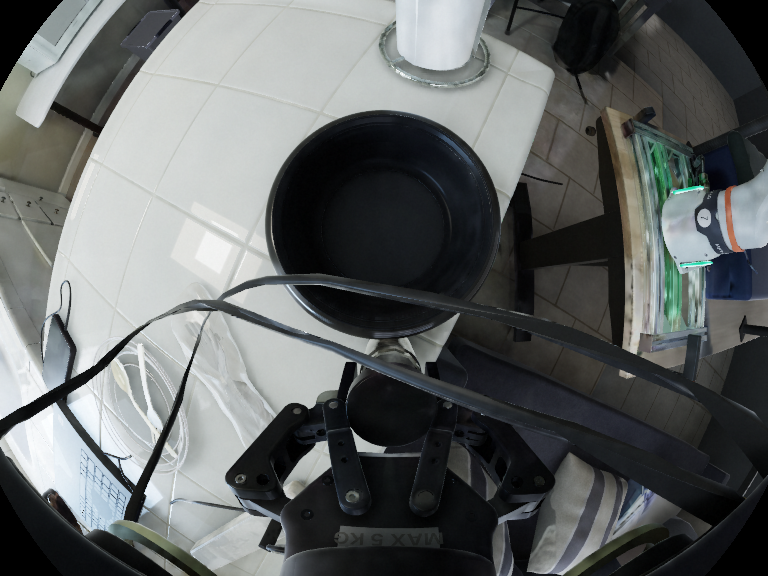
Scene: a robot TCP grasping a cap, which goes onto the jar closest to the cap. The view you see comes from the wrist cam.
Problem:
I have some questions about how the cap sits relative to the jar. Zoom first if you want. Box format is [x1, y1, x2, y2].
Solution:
[310, 310, 460, 460]
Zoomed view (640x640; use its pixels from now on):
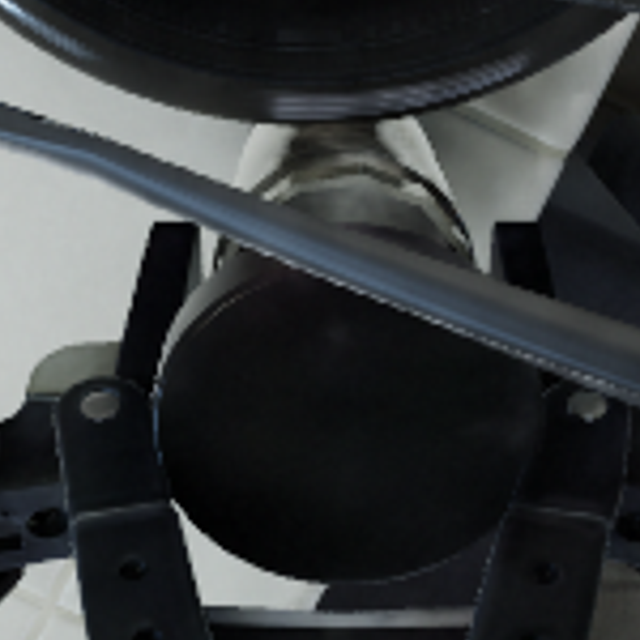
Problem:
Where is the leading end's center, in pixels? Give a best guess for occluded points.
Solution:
[346, 390]
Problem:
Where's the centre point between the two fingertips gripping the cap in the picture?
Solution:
[346, 267]
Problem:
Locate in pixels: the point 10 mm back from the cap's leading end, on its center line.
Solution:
[348, 434]
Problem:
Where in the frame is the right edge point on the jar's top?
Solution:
[478, 295]
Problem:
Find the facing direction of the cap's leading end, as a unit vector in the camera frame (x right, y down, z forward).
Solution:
[0.00, -0.14, 0.99]
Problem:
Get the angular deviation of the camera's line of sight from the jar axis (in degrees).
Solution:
19
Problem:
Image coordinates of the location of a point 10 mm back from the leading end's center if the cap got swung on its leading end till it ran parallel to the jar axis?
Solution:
[348, 424]
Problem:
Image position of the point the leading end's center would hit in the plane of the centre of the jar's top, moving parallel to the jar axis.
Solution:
[342, 303]
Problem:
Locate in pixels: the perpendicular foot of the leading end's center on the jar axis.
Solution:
[349, 390]
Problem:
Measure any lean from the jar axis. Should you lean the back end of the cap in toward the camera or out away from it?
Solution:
toward
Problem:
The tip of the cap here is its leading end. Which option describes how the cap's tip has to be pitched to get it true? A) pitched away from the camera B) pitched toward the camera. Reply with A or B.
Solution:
A
